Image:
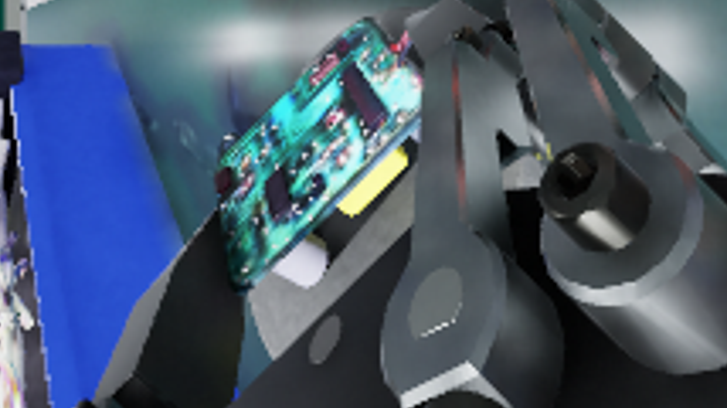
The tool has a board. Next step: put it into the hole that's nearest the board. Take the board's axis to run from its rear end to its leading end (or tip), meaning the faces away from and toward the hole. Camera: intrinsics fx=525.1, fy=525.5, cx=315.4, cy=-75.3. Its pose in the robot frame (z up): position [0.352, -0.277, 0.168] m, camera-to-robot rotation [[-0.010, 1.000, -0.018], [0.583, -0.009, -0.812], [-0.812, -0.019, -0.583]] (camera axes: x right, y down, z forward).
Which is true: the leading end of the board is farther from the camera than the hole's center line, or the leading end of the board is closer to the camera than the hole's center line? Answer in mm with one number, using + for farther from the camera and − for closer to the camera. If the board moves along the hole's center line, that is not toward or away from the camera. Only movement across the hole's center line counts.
-11.3

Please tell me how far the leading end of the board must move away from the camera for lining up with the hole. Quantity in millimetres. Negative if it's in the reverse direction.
11.3

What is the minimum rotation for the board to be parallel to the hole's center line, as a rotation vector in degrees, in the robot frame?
[0, 8, 0]

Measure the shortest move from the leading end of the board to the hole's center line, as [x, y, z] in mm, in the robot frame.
[-0.3, -11.4, -0.9]

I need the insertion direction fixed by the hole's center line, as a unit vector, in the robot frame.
[0.51, 0.06, -0.86]

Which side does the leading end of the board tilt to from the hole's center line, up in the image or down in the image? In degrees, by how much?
down, 8.1°

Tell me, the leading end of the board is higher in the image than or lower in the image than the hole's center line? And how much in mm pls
lower, 1.3 mm

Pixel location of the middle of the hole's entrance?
(357, 166)

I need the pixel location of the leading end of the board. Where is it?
(363, 175)

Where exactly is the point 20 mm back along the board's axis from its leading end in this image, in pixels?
(313, 138)

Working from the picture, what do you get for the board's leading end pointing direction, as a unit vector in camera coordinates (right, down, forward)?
[0.66, 0.64, 0.39]

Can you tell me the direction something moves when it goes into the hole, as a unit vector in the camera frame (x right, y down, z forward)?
[0.72, 0.53, 0.44]

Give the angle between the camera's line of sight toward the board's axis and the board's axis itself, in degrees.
46.9°

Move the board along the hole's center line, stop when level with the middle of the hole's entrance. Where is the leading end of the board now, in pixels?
(381, 183)

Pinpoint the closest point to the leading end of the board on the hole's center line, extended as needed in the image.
(339, 158)
